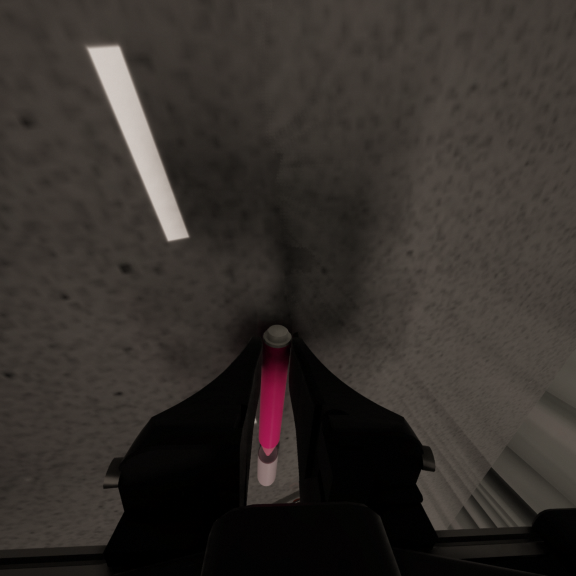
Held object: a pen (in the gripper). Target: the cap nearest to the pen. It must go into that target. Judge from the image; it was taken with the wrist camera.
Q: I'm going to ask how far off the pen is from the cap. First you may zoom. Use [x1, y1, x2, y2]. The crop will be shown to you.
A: [220, 410, 320, 510]
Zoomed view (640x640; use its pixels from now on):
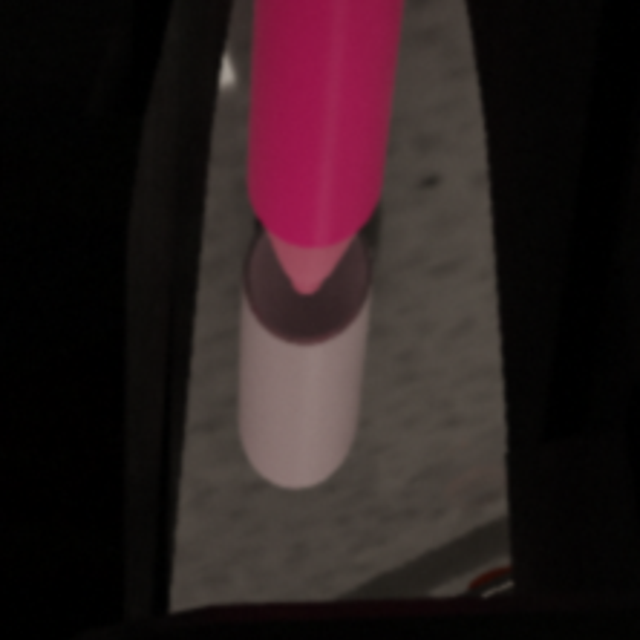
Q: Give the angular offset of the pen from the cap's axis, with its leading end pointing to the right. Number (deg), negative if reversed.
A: 0
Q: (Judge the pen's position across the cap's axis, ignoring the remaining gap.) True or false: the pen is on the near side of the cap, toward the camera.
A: True
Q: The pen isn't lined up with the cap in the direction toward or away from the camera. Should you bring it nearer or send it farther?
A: Farther
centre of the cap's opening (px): x=308, y=269
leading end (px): x=306, y=282
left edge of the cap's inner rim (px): x=249, y=267
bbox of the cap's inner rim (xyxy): [249, 206, 366, 338]
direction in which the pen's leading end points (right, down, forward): [-0.09, 0.89, 0.44]
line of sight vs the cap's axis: 26°
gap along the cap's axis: 1.3 mm
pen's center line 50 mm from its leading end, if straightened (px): x=323, y=21
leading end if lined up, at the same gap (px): x=308, y=263
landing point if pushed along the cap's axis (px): x=306, y=288
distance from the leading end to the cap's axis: 2.0 mm
